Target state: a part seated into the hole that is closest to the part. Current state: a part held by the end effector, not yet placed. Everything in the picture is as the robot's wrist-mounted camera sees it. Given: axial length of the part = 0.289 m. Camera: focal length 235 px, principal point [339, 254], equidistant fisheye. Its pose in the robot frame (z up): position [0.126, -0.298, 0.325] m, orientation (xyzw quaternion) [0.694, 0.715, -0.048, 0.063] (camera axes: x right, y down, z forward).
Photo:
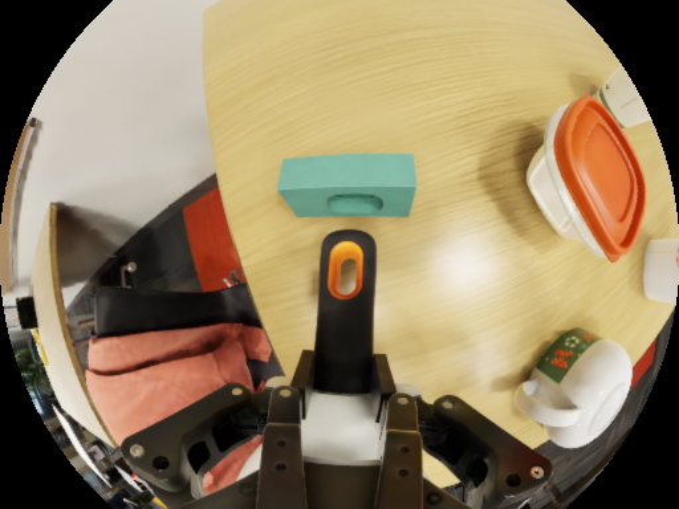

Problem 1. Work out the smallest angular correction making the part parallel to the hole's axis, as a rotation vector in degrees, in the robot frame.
[0, 1, -1]
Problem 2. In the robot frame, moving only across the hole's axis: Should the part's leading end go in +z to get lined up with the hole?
yes
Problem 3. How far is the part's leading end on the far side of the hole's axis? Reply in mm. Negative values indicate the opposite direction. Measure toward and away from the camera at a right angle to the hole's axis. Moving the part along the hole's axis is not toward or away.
11
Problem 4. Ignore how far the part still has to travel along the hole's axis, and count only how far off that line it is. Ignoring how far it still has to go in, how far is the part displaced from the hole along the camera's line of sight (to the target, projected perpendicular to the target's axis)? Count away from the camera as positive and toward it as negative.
+11 mm
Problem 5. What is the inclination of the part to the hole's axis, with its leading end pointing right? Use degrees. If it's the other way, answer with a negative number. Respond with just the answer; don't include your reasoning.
-1
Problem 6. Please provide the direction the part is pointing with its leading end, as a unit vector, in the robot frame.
[-0.95, -0.02, -0.32]
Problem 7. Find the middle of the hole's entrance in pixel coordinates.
[354, 204]
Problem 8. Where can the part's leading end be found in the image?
[349, 232]
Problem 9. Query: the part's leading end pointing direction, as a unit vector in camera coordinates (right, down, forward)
[0.05, -0.95, 0.29]
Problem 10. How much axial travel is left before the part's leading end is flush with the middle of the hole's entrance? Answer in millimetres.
16 mm
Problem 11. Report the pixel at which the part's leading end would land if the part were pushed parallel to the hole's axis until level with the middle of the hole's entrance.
[350, 211]
